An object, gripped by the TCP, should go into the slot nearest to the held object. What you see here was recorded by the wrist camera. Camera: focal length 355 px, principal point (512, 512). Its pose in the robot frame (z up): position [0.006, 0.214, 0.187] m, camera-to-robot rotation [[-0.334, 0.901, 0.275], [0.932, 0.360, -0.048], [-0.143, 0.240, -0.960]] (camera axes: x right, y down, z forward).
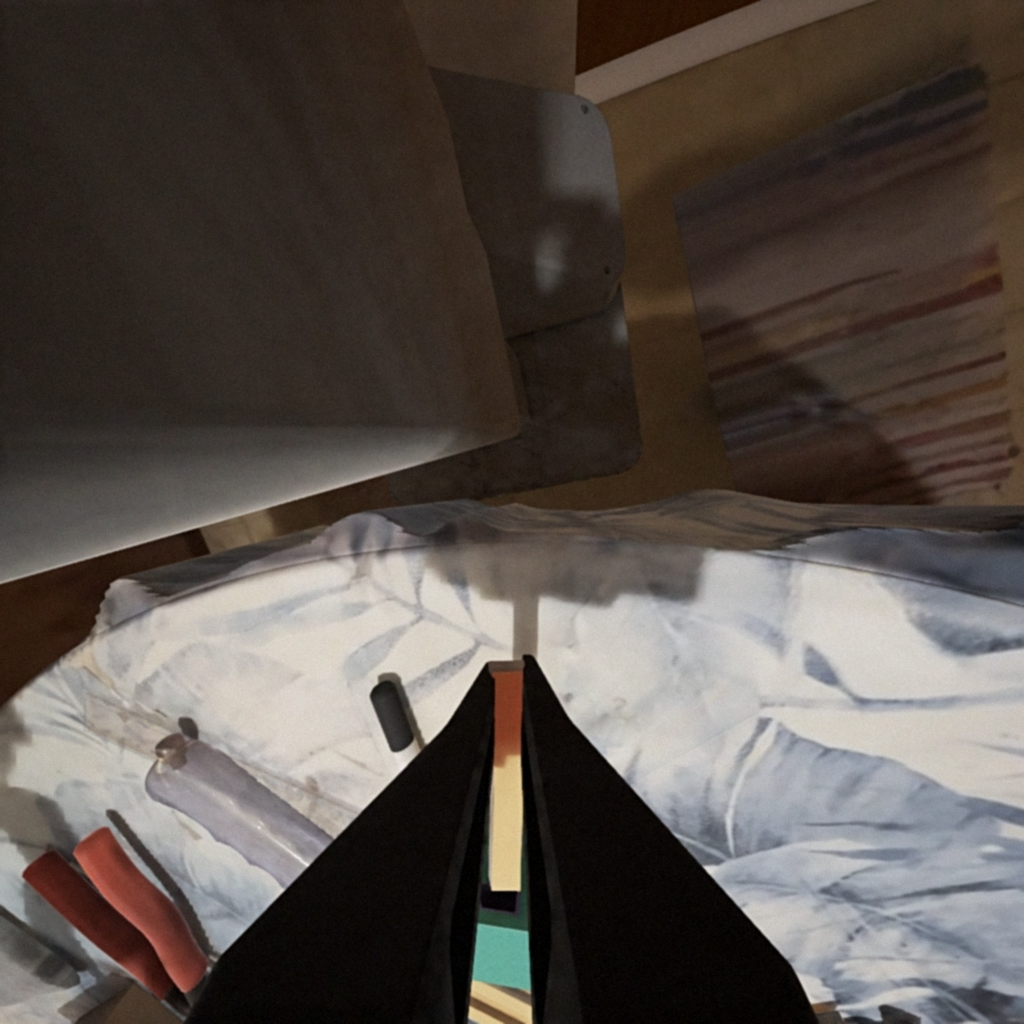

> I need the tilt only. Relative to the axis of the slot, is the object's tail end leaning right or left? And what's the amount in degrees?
0°
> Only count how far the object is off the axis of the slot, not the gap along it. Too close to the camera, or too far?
Too close.
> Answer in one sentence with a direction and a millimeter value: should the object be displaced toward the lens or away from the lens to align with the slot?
It should be displaced 3 mm away from the lens.
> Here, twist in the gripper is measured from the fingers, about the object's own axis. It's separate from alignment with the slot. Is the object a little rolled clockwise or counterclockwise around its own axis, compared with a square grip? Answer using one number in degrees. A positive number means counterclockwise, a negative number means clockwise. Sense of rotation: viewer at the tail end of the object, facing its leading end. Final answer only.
1
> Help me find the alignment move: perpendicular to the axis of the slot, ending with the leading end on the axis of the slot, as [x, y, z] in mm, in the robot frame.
[1.0, -2.8, -2.2]
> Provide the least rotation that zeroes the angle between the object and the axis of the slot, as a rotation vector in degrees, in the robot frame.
[2, -5, 1]
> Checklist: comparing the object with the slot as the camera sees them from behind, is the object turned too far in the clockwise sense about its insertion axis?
No
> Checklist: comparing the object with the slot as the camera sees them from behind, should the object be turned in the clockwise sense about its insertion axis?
Yes
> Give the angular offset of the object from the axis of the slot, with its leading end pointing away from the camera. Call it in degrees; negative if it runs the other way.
5
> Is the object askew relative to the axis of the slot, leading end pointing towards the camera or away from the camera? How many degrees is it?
5° away
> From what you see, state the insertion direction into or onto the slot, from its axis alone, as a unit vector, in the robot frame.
[0.94, 0.34, 0.00]
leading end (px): (504, 883)
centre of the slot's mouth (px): (497, 897)
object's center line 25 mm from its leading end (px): (504, 837)
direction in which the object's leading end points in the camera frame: [-0.01, 0.94, 0.33]
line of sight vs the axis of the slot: 29°
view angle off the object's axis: 25°
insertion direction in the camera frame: [0.00, 0.97, 0.24]
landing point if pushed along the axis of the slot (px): (504, 906)
